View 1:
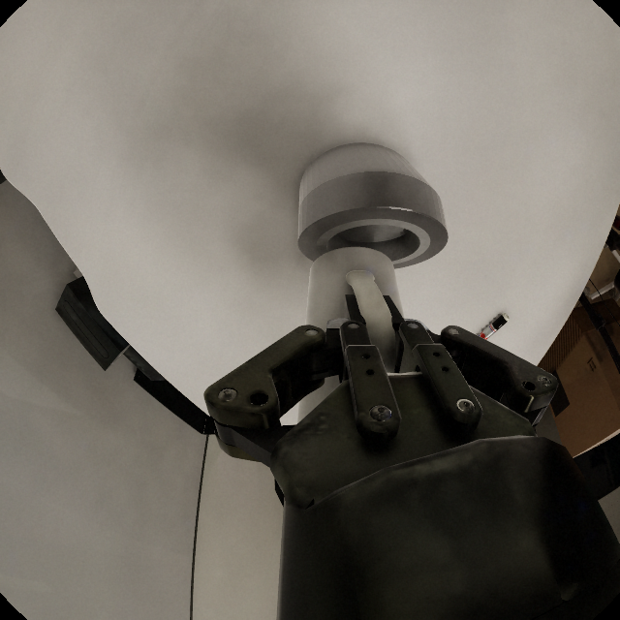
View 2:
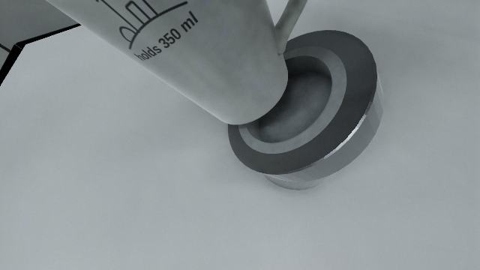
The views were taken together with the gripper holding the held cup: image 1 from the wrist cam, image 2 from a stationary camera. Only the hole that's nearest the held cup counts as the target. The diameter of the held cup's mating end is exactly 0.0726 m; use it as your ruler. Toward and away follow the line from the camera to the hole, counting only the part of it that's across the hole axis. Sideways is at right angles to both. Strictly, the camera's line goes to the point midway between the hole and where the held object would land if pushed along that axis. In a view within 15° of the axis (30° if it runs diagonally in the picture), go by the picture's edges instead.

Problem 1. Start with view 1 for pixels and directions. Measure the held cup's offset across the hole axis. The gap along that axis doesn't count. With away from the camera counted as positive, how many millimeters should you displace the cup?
-21 mm

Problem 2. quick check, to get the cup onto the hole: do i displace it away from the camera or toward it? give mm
toward the camera, 21 mm

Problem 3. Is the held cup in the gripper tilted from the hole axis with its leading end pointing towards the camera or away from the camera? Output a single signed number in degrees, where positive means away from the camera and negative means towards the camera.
12.5

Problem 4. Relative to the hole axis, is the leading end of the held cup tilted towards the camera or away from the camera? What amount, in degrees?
away, 12.5 degrees

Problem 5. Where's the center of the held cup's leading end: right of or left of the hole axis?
left

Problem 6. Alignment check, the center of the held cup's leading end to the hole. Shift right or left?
right
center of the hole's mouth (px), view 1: [373, 247]
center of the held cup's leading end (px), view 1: [351, 271]
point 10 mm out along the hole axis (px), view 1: [374, 258]
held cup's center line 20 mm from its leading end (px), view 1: [353, 292]
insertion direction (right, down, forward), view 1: [0.01, -0.98, 0.20]
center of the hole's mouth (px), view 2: [280, 97]
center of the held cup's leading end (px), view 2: [247, 88]
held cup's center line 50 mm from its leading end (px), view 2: [209, 39]
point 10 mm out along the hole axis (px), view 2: [273, 91]
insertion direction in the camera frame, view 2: [0.67, 0.35, 0.65]
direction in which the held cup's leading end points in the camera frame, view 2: [0.50, 0.40, 0.77]
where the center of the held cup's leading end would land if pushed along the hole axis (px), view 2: [255, 95]
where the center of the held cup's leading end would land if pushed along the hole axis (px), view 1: [351, 257]
